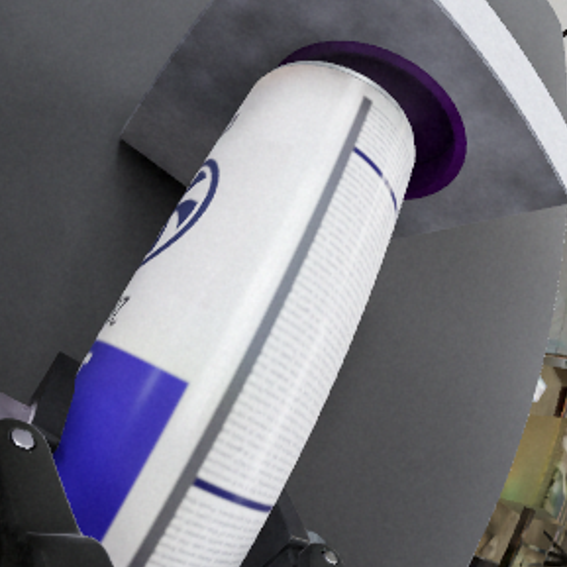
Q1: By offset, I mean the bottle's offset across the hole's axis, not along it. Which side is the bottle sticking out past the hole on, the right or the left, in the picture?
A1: left
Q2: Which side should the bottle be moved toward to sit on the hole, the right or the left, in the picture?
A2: right
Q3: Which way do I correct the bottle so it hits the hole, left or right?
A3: right
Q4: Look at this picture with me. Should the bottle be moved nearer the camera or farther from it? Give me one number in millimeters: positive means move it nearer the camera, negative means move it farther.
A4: +3.3 mm
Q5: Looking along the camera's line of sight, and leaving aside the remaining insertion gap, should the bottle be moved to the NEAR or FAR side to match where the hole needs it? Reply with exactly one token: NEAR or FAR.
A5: NEAR
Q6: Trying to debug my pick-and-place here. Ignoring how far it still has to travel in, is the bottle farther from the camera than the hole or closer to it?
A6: Farther
